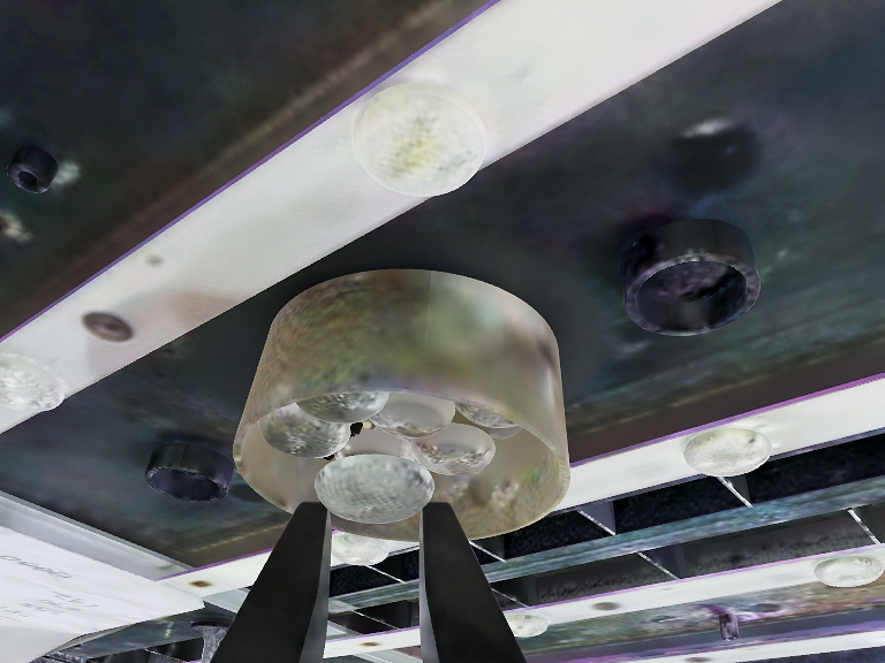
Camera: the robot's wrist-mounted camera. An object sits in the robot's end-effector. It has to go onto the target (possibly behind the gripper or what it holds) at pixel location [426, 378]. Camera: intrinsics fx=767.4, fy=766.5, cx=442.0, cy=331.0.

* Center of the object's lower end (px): (375, 480)
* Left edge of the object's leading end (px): (315, 478)
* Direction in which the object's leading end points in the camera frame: [-0.02, -0.81, 0.59]
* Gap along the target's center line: 20 mm
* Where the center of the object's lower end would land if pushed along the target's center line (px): (391, 357)

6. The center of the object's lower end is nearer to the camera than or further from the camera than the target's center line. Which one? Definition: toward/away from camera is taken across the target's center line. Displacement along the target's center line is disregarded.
Nearer

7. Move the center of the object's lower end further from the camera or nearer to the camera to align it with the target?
Further

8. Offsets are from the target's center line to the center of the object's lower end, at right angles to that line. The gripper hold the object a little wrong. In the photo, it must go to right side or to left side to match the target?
Right side

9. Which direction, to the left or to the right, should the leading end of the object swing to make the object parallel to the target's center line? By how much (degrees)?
5° right
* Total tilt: 5°
